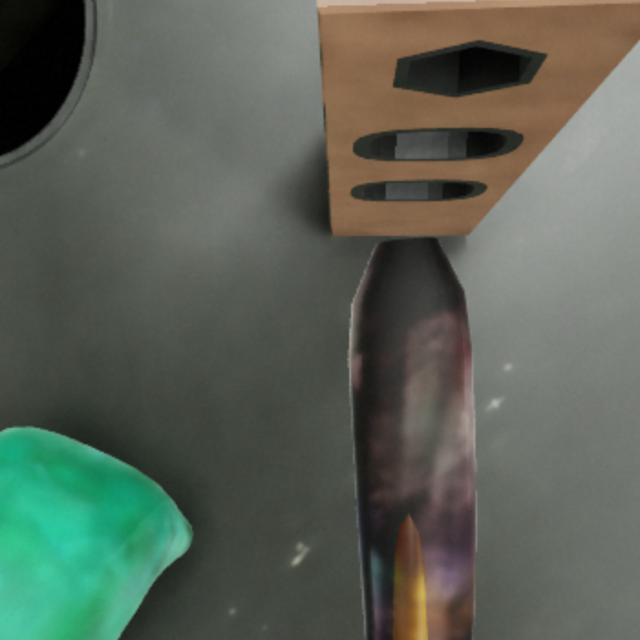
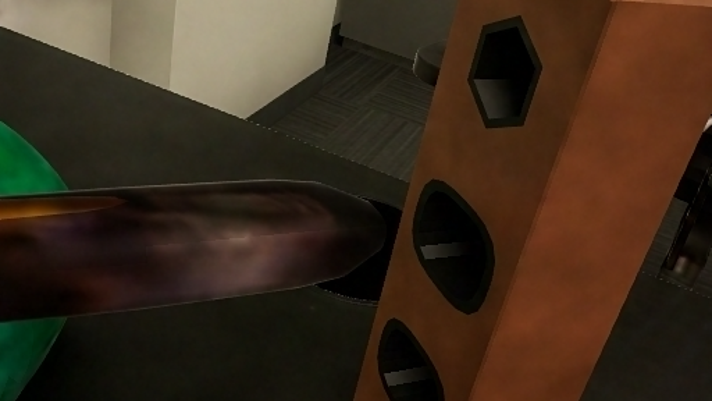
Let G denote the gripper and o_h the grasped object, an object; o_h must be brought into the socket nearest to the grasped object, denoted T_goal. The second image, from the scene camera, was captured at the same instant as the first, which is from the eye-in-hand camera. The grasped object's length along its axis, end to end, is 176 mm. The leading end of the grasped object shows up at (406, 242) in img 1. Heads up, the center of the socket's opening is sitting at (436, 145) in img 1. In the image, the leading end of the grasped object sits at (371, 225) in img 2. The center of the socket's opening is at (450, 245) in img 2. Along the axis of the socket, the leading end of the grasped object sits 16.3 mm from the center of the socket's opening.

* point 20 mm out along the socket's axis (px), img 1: (429, 266)
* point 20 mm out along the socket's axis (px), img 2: (361, 254)
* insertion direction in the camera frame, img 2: [0.89, -0.06, 0.45]
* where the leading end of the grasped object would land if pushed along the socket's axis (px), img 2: (443, 219)
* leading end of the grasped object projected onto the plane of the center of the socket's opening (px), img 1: (411, 141)
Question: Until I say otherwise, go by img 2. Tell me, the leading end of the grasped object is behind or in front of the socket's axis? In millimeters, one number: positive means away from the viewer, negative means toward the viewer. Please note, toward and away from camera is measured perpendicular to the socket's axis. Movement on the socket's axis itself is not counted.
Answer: 2
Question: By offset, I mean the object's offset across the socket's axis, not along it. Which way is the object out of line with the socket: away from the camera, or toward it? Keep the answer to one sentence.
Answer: It is out of line away from the camera.
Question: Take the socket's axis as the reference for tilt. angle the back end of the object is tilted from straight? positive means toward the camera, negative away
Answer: +4°
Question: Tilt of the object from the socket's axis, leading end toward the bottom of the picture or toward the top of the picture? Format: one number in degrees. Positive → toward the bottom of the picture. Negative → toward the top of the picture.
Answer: 1
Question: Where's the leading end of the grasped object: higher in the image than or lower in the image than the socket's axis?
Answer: higher
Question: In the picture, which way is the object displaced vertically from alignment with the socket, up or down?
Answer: Up
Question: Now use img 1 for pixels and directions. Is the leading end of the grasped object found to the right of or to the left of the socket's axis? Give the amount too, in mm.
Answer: 4 mm left
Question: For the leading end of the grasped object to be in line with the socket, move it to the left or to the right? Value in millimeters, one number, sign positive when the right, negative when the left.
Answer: 4
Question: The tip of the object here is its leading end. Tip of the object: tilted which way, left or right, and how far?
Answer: 3° to the left
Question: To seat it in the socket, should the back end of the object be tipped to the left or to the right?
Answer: left
